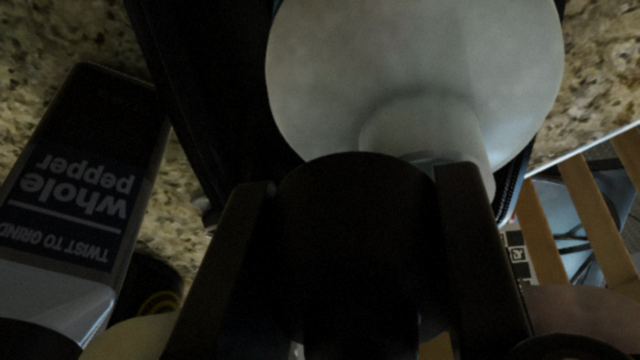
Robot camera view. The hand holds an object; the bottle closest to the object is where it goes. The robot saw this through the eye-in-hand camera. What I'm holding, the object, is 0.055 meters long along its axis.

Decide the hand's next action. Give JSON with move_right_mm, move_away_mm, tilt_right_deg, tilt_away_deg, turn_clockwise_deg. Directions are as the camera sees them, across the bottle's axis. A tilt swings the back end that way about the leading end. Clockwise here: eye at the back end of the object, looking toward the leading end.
{"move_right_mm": 12.4, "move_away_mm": 7.1, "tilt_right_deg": 0, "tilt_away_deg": 1, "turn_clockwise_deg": 0}

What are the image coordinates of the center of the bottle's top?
(427, 197)

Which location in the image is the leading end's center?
(356, 209)

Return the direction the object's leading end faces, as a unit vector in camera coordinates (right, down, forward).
[0.03, -0.73, 0.69]

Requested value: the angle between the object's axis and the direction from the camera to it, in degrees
50

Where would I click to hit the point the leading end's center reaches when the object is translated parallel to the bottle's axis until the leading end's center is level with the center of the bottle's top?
(355, 177)
